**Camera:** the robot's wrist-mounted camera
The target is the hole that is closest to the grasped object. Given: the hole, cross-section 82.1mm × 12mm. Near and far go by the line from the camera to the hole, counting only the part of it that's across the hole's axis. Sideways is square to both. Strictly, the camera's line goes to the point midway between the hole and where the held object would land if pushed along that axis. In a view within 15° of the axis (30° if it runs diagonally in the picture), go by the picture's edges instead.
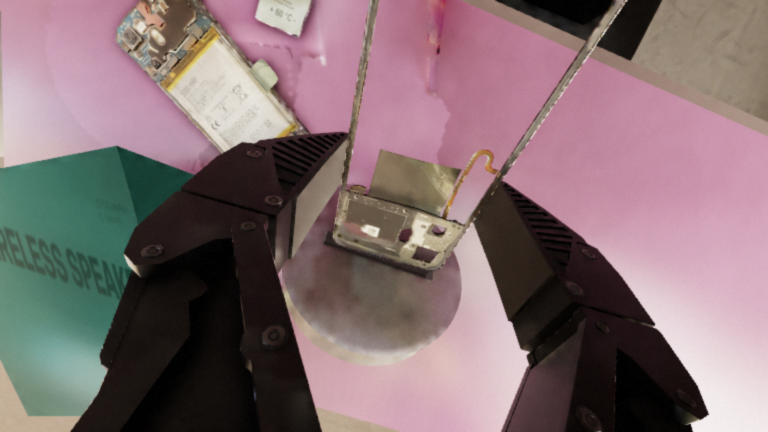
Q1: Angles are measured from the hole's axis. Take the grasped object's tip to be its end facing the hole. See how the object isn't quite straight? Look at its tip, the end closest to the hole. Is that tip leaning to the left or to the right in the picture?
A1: Right

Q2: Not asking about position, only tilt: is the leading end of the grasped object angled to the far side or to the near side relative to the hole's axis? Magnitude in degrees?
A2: Near side, 3.0°

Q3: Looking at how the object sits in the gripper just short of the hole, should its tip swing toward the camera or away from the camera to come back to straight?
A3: Its tip should swing 3.0° away from the camera.
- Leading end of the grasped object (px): (385, 255)
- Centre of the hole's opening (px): (379, 255)
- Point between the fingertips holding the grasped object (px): (416, 173)
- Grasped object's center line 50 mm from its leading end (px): (406, 203)
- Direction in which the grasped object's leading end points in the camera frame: [-0.24, 0.70, 0.68]
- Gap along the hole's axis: 2.7 mm
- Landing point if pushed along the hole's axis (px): (384, 257)
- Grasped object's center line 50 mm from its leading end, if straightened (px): (411, 209)
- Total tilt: 5.3°
